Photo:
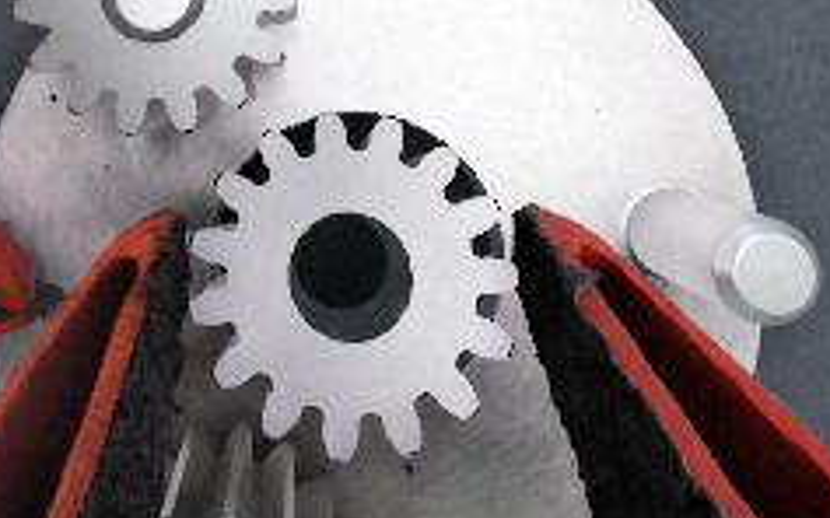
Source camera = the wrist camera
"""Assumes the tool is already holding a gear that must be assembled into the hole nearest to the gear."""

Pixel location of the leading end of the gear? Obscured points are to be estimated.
x=340, y=259

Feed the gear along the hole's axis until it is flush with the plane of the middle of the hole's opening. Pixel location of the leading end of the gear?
x=337, y=246

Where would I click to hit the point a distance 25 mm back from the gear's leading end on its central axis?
x=350, y=275

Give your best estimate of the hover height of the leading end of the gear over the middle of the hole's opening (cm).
0.84 cm

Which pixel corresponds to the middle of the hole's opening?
x=355, y=257

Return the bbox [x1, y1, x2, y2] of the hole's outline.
[213, 113, 501, 408]

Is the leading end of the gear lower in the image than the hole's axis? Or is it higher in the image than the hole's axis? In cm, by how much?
higher, 0.19 cm

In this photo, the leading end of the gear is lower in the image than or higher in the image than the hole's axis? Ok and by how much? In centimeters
higher, 0.19 cm

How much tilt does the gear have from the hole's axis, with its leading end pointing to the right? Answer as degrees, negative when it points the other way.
1

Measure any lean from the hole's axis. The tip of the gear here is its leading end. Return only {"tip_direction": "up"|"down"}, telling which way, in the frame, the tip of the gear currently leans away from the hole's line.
{"tip_direction": "down"}

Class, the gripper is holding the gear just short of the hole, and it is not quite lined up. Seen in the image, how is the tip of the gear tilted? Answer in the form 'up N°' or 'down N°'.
down 10°

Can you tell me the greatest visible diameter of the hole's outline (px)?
297 px

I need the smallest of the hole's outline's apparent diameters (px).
284 px

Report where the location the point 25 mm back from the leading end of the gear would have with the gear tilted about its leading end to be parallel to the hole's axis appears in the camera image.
x=353, y=313
